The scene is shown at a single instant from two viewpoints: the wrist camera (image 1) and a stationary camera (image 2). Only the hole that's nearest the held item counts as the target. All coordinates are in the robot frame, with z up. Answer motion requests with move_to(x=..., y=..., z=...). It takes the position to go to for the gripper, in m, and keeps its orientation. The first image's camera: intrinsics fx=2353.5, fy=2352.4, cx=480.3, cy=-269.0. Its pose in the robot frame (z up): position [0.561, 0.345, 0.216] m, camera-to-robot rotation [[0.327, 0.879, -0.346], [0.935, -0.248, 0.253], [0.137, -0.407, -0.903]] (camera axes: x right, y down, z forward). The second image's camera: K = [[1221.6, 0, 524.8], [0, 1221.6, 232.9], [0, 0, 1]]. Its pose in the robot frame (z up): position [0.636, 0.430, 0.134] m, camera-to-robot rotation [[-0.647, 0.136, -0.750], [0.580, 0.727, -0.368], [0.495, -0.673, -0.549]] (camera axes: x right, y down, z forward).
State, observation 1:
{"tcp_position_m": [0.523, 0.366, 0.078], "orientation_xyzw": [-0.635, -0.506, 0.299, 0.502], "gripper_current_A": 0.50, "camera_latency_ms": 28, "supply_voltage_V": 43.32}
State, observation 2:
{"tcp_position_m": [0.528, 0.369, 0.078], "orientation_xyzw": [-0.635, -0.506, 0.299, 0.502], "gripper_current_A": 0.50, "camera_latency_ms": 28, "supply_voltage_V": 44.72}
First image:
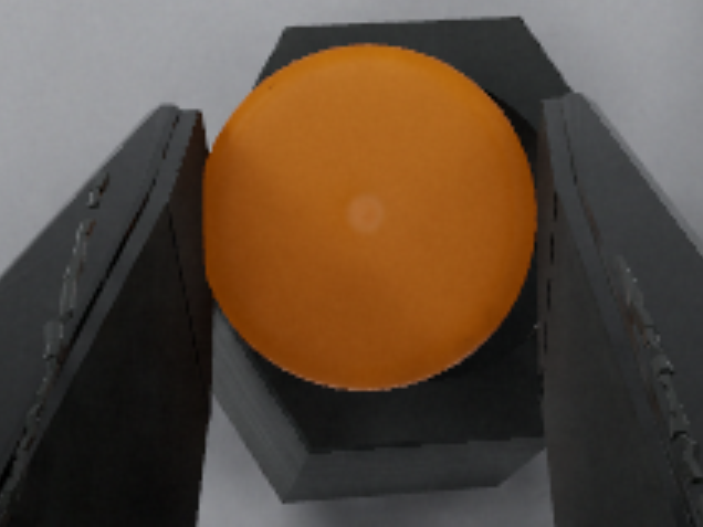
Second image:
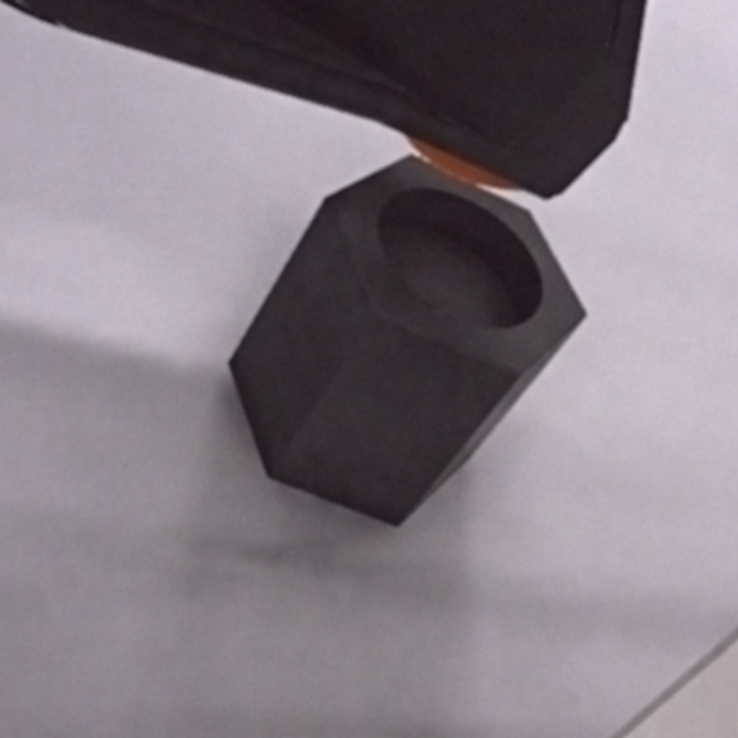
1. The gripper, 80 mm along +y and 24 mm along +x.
move_to(x=0.552, y=0.449, z=0.078)
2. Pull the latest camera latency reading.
28 ms
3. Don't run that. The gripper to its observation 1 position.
move_to(x=0.523, y=0.366, z=0.078)
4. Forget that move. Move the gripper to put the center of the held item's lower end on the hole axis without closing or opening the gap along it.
move_to(x=0.527, y=0.374, z=0.078)
